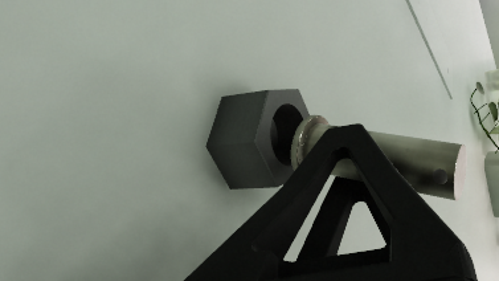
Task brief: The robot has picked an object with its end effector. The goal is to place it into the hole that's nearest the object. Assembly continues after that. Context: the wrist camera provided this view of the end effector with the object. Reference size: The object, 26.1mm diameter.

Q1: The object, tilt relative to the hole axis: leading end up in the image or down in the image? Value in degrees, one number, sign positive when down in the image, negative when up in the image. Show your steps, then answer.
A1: Leading end at (309, 145)
50 mm back along its center line: (423, 165)
If it were straight, that would be at (424, 136)
The difference has a component of 29.2 px down in the image
At about 2.77 px/mm, that's 29.2 / 2.77 = 10.5 mm
Its tail end leans asin(10.5 / 50) = 12° that way, so its leading end points up in the image
Answer: -12

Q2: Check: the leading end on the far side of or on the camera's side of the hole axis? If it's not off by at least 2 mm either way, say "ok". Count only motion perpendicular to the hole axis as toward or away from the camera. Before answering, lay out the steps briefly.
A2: Leading end at (309, 145), hole at (289, 134)
Gap along the axis ≈ 10.3 mm
Pushed straight in, it lands at (288, 147)
Its miss has a component of 1.8 px towards the camera
Scale that way ≈ 1.35 px/mm
Offset = 1.8 / 1.35 = 1.3 mm
Answer: ok

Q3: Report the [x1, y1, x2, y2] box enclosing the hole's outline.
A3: [270, 103, 306, 166]

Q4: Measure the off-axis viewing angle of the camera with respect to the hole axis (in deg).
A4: 56

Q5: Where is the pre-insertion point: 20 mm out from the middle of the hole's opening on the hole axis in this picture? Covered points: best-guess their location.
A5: (330, 130)

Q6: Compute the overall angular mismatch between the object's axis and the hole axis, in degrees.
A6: 12
